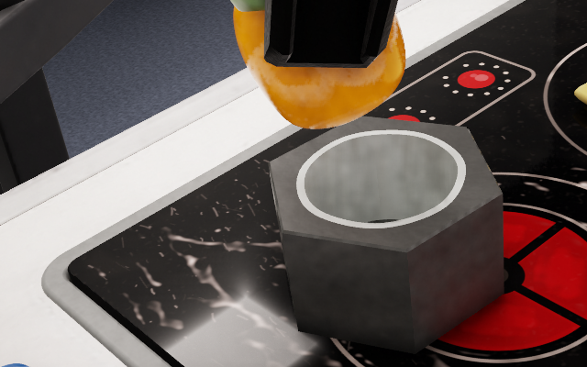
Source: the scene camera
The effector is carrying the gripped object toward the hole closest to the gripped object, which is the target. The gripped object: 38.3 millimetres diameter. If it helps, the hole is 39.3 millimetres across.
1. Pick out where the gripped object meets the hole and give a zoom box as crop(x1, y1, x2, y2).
crop(210, 0, 560, 350)
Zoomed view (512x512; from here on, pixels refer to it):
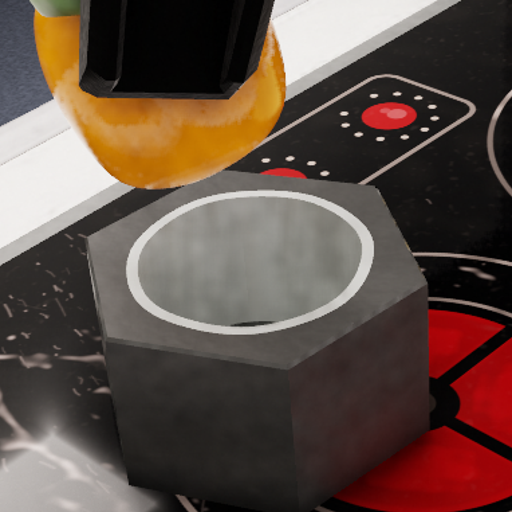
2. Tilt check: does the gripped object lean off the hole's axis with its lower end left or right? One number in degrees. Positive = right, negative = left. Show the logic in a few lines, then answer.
Lower end at [200, 142]
10 mm back along its center line: [179, 94]
If it were straight, that would be at [195, 90]
The difference has a component of 16.3 px left
At about 5.94 px/mm, that's 16.3 / 5.94 = 2.7 mm
Its top leans asin(2.7 / 10) = 16° that way, so its lower end points right
Answer: 16
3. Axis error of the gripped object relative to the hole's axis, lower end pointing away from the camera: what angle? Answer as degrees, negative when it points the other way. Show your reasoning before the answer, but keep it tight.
If it were straight, the gripped object would be seen about 60° from end-on
It's seen about 62° from end-on
Its top leans 62 - 60 = 2° away from the camera, so its lower end points toward the camera
Answer: -2
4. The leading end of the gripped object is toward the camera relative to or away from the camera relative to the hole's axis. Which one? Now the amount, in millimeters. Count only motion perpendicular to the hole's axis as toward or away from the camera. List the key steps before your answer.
Lower end at [200, 142], hole at [248, 257]
Gap along the axis ≈ 18.3 mm
Pushed straight in, it lands at [210, 230]
Its miss has a component of 30.5 px away from the camera
Scale that way ≈ 3.18 px/mm
Offset = 30.5 / 3.18 = 9.6 mm
Answer: away, 9.6 mm
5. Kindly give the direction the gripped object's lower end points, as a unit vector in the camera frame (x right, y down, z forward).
[0.39, 0.77, 0.51]
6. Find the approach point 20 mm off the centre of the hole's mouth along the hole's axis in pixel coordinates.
[238, 158]
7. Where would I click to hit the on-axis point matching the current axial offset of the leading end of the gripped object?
[239, 167]
